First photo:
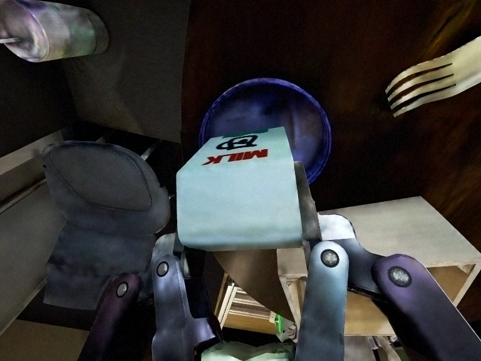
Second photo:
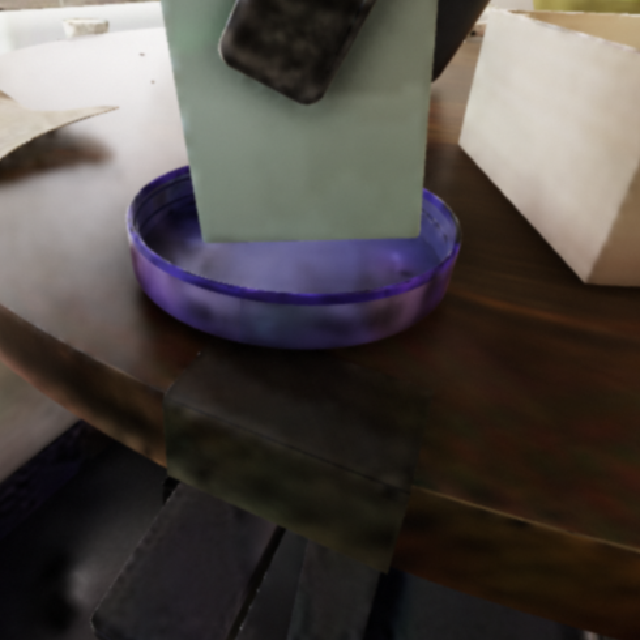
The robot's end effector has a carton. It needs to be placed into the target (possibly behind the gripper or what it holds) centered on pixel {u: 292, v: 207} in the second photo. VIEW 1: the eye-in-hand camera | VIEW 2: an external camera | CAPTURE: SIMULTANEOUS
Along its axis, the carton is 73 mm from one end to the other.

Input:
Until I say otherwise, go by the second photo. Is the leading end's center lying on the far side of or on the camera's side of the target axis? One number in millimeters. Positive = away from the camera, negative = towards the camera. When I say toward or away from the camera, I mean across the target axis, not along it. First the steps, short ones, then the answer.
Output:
The second photo: leading end at [314, 197], target at [292, 207]
The first photo: leading end at [252, 165], target at [263, 151]
Let g be the gap along the axis, d the offset away from the second photo's camera, and s the offset to the right in the second photo
s ≈ 5.7 mm
In the second photo it looks 3.0 mm out along the axis: 0.91 g + 0.41 d - 0.01 s = 3.0
In the first photo it looks -7.9 mm across the axis (right is positive): 0.99 d + 0.15 s = -7.9
Solving: g = 7.3 mm, d = -8.8 mm
Answer: -8.8

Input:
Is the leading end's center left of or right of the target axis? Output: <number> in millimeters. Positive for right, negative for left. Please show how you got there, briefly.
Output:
Leading end at [314, 197], target at [292, 207]
Gap along the axis ≈ 7.3 mm
Pushed straight in, it lands at [311, 222]
Its miss has a component of 20.2 px right
Scale that way ≈ 3.52 px/mm
Offset = 20.2 / 3.52 = 5.7 mm
Answer: 5.7

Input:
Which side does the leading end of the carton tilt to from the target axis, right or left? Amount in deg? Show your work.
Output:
Leading end at [314, 197]
20 mm back along its center line: [311, 124]
If it were straight, that would be at [321, 124]
The difference has a component of 10.1 px left
At about 3.99 px/mm, that's 10.1 / 3.99 = 2.5 mm
Its tail end leans asin(2.5 / 20) = 7° that way, so its leading end points right
Answer: 7° right
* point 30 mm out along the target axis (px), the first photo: [263, 174]
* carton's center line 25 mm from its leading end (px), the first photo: [249, 182]
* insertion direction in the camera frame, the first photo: [0.08, -0.58, 0.81]
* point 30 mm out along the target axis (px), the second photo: [300, 103]
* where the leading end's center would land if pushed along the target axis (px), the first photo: [253, 160]

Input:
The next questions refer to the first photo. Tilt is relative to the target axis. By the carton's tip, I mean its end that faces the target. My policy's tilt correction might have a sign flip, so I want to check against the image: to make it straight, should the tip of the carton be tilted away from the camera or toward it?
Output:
The tip should be tilted toward the camera.

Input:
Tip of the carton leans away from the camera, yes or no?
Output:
Yes
